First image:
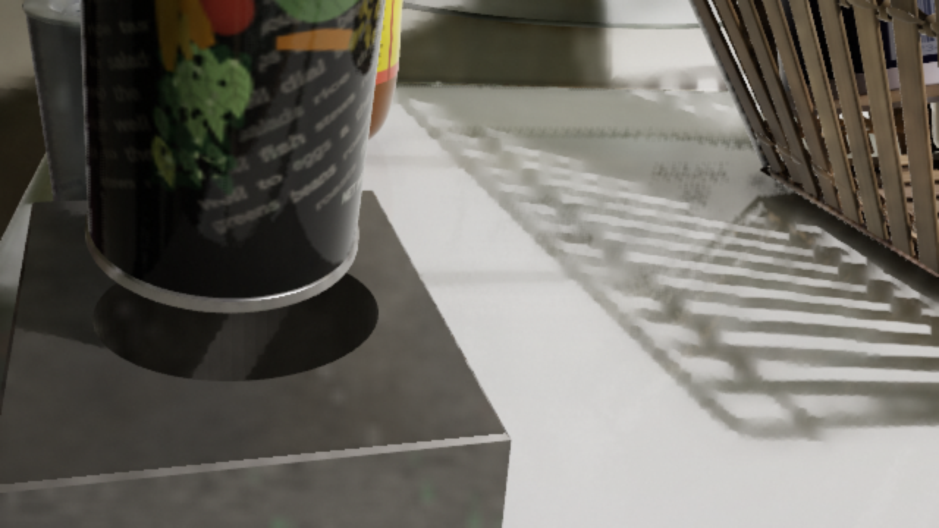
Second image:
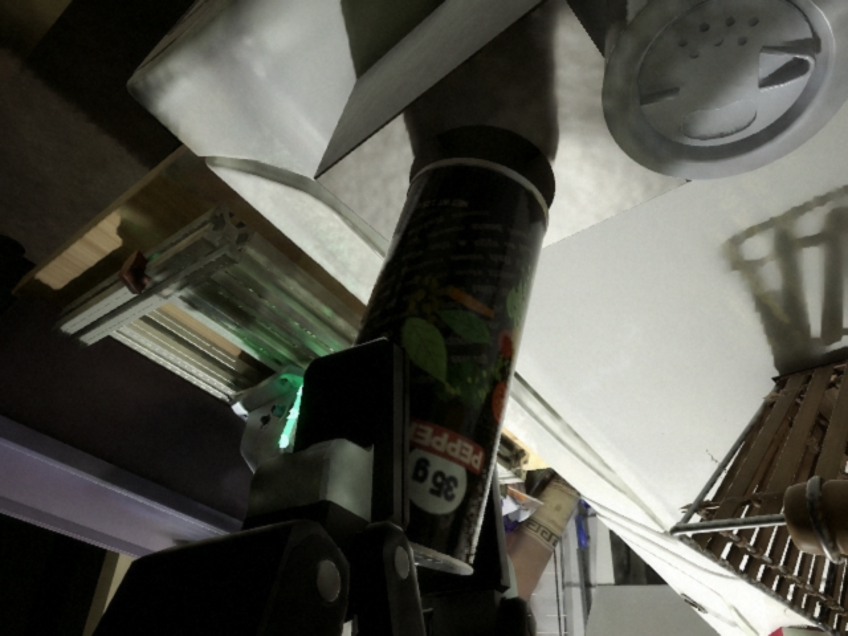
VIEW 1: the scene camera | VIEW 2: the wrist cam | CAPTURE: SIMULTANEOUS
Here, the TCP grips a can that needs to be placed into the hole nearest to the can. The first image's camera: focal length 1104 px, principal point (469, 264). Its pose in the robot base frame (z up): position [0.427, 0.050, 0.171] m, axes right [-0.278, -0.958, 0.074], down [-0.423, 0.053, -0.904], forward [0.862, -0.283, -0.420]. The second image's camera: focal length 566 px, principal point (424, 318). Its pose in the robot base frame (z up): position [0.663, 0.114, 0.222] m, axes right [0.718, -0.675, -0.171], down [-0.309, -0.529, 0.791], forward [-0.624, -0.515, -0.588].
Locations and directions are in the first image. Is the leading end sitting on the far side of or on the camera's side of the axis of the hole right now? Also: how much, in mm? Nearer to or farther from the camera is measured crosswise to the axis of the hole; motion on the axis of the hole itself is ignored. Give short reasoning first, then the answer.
The first image: leading end at (225, 234), hole at (239, 308)
The second image: leading end at (477, 209), hole at (480, 188)
Let g be the gap along the axis, d the offset away from the first image's camera, and s the offset to the right in the first image
s ≈ -1.9 mm
In the first image it looks 11.4 mm out along the axis: 0.89 g + 0.46 d = 11.4
In the second image it looks 5.8 mm out along the axis: 0.65 g - 0.5 d + 0.57 s = 5.8
Solving: g = 11.9 mm, d = 1.7 mm
Final answer: far side, 1.7 mm

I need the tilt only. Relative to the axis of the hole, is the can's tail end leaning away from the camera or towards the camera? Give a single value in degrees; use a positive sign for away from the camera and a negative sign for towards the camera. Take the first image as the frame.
-10

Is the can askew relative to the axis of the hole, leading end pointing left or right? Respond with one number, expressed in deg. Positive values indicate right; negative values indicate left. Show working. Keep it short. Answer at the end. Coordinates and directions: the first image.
Leading end at (225, 234)
30 mm back along its center line: (233, 52)
If it were straight, that would be at (221, 39)
The difference has a component of 12.3 px right
At about 7.36 px/mm, that's 12.3 / 7.36 = 1.7 mm
Its tail end leans asin(1.7 / 30) = 3° that way, so its leading end points left
Final answer: -3
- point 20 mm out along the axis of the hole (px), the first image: (237, 189)
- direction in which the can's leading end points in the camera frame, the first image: [-0.16, 0.82, 0.55]
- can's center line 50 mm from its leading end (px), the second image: (430, 368)
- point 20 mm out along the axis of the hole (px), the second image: (472, 236)
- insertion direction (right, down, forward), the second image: [0.17, -0.79, 0.59]
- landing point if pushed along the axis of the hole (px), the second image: (481, 182)
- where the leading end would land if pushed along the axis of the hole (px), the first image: (226, 304)
